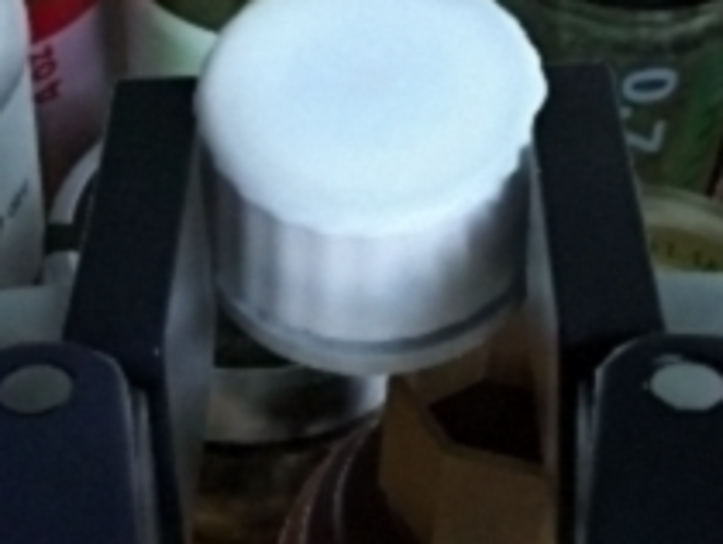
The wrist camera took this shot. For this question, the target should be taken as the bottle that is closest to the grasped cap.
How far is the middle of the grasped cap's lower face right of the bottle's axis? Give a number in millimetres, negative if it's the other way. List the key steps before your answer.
Lower end at (372, 227), bottle at (521, 365)
Gap along the axis ≈ 16.5 mm
Pushed straight on, it lands at (363, 347)
Its miss has a component of 159.1 px left
Scale that way ≈ 11.0 px/mm
Offset = 159.1 / 11.0 = 14.5 mm
So: -14.5
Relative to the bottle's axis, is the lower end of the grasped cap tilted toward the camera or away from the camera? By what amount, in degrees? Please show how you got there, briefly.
If it were straight, the grasped cap would be seen about 42° from end-on
It's seen about 36° from end-on
Its upper end leans 42 - 36 = 6° toward the camera, so its lower end points away from the camera
So: away, 6°
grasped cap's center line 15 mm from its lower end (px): (368, 117)
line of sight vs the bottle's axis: 39°
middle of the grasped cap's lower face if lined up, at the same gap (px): (541, 245)
